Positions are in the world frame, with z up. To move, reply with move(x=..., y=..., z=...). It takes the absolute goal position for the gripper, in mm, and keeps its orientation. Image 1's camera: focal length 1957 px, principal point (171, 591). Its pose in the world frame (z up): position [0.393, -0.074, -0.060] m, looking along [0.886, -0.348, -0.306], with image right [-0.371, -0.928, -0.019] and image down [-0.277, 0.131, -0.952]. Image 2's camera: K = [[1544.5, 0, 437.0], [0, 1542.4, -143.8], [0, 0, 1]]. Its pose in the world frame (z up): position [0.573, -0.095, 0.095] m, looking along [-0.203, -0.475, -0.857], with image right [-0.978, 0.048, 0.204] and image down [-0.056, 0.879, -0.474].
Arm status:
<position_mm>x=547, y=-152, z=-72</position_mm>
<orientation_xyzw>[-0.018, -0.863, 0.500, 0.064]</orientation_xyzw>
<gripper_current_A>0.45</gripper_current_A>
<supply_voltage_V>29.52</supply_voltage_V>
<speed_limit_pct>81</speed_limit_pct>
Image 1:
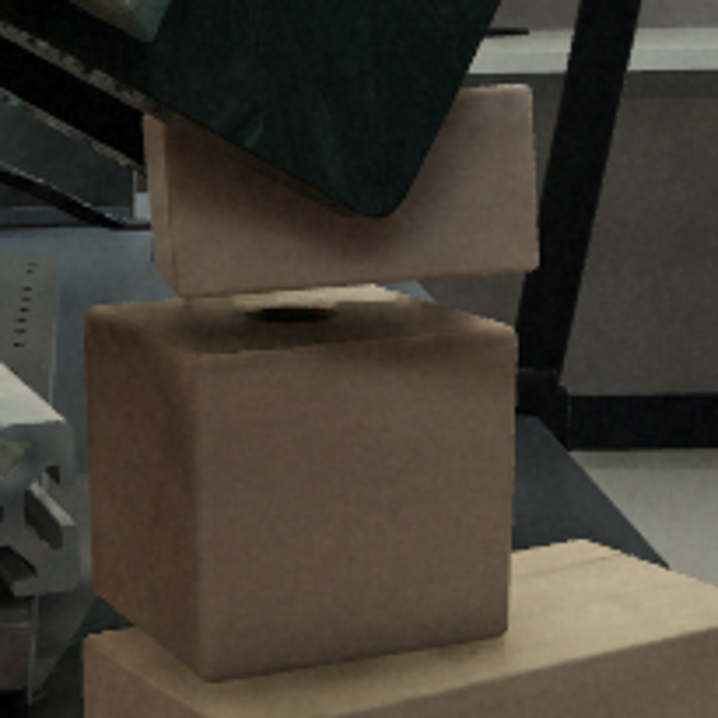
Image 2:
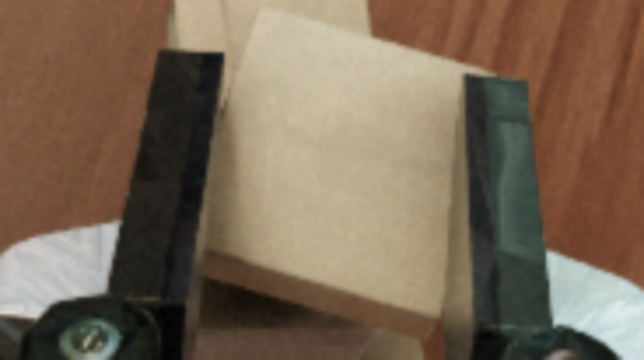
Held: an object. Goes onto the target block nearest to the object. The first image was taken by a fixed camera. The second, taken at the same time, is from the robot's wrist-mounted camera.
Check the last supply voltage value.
29.52 V
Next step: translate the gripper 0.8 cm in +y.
move(x=547, y=-144, z=-72)
